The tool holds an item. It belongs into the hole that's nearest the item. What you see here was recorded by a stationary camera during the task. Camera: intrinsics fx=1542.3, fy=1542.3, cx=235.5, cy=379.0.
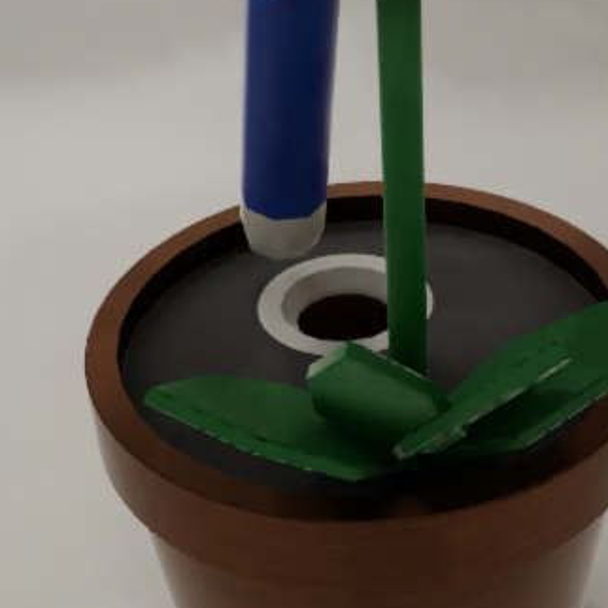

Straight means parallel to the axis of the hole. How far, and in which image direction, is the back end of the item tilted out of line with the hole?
6° to the right
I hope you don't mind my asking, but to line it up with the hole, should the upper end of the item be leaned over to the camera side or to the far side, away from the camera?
Far side
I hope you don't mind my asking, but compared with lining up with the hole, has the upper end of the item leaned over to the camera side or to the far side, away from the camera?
Camera side
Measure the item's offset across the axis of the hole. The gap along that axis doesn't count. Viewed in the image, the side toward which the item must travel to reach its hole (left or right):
Right
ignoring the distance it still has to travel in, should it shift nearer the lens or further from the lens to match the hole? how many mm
nearer the lens, 6.3 mm
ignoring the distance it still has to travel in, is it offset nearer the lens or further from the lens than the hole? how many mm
further from the lens, 6.3 mm
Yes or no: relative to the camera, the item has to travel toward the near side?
Yes
